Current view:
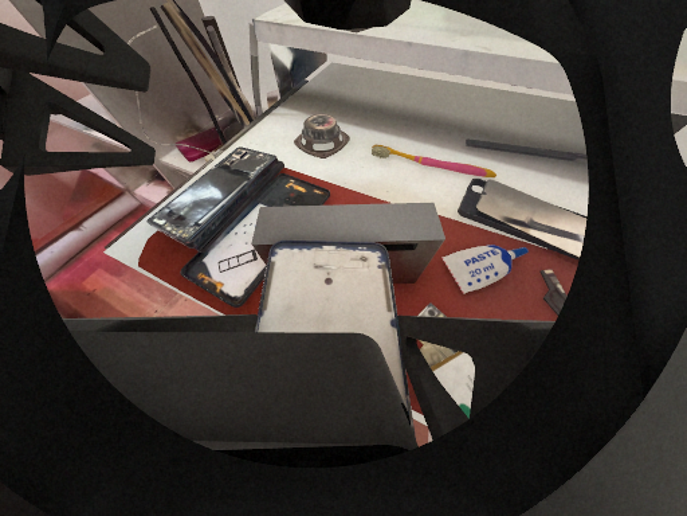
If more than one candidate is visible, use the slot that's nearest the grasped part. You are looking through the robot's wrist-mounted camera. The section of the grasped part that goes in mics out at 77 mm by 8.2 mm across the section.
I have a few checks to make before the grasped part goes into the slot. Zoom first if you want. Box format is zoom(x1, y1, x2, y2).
zoom(130, 140, 460, 470)
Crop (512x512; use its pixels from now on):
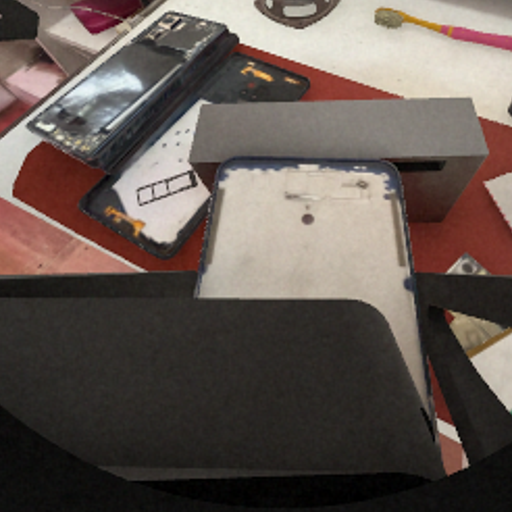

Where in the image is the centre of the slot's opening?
(364, 168)

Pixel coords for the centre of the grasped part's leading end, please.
(310, 161)

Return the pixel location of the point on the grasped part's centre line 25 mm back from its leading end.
(309, 213)

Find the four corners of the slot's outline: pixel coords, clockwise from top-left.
(283, 164), (447, 160), (442, 171), (286, 175)

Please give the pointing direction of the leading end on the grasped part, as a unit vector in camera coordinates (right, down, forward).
[-0.02, -0.86, 0.51]

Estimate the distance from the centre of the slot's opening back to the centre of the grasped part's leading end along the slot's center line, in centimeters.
0.63

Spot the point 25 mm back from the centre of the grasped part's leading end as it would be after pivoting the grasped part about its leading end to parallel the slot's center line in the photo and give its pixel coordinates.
(309, 213)

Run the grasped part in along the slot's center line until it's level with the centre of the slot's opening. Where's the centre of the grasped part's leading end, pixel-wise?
(310, 150)

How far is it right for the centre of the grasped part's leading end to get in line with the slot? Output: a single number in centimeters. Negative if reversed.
+2.52

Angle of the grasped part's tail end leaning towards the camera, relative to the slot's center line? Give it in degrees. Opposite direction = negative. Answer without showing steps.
+1

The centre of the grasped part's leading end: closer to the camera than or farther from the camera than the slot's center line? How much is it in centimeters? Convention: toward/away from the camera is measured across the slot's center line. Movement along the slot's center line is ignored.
1.70 cm closer

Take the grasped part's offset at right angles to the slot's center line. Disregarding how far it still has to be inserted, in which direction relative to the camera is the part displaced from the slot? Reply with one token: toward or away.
toward

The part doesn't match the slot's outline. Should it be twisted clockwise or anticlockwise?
anticlockwise
